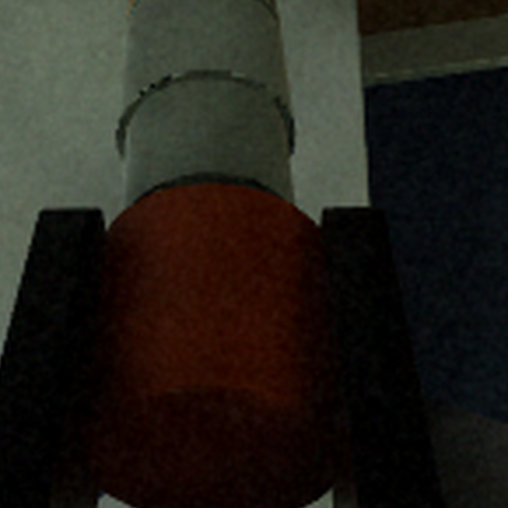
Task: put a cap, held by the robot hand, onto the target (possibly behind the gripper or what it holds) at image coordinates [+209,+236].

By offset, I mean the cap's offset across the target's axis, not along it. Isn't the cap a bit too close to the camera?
Yes

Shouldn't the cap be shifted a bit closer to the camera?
No

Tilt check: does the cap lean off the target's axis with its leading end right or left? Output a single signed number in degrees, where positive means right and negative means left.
+3

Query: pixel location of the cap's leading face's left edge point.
(100, 261)

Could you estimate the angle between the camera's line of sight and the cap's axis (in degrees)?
51

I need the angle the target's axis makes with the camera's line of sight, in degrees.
48

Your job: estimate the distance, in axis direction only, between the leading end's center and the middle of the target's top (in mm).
12.1

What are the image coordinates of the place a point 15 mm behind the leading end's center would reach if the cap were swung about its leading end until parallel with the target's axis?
(219, 371)

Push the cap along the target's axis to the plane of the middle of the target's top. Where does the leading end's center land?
(212, 190)
